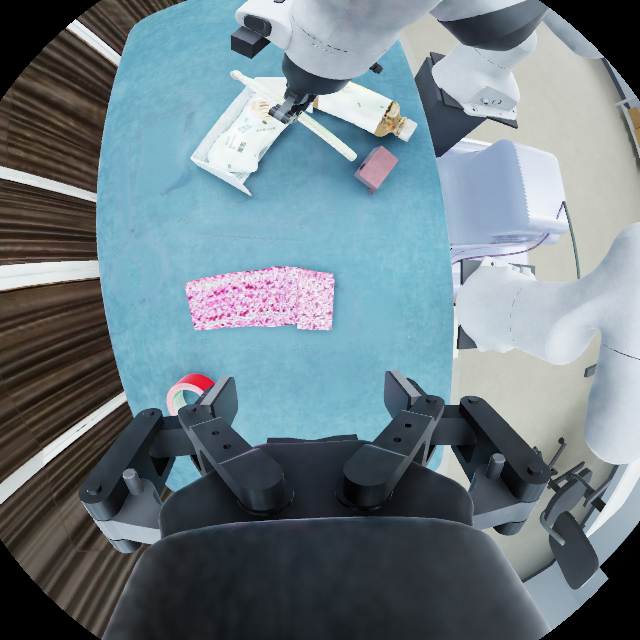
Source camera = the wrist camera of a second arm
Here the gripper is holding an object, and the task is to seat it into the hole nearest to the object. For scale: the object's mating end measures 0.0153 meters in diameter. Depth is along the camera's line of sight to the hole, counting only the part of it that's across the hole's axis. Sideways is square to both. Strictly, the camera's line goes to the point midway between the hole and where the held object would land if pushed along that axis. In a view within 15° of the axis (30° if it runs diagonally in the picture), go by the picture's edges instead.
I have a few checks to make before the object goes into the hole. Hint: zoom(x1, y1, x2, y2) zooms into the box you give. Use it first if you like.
zoom(320, 100, 420, 200)
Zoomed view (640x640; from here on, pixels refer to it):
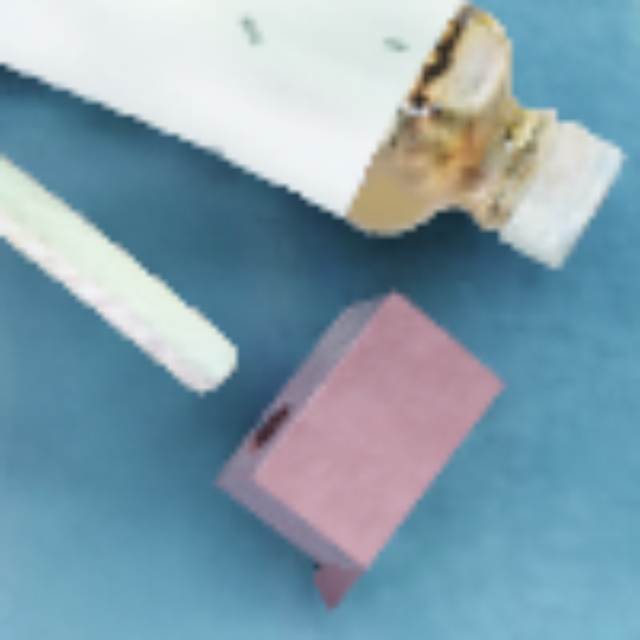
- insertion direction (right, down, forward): [0.81, 0.44, 0.39]
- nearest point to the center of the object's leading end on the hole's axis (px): [213, 387]
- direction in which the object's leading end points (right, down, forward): [0.76, 0.42, 0.49]
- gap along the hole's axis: 17 mm
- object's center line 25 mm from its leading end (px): [145, 310]
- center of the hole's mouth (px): [268, 429]
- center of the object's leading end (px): [220, 374]
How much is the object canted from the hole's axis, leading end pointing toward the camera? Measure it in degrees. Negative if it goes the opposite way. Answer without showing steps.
-5
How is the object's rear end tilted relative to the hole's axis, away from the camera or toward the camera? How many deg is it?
toward, 5°
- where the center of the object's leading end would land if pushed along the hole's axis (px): [275, 415]
